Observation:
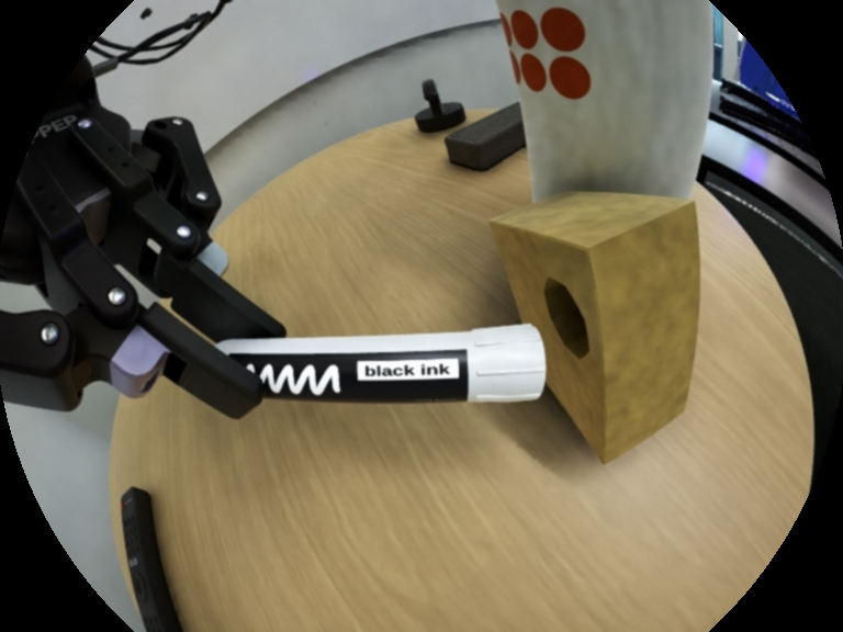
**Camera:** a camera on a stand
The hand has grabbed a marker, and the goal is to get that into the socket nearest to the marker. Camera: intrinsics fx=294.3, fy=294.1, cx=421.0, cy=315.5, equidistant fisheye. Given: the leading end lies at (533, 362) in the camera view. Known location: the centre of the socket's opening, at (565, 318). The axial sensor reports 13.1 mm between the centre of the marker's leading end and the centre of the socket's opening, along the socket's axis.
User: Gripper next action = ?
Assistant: Tilt the marker's tail end 20.0 deg down in the image and 6.2 deg away from the camera, pivoting on its leading end. Move the marker 6.8 mm up in the image. Then guide it straight in.
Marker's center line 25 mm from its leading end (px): (436, 368)
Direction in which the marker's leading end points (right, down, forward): [1.00, -0.04, -0.07]
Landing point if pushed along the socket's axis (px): (576, 341)
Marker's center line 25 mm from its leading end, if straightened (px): (444, 401)
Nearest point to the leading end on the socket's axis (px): (522, 338)
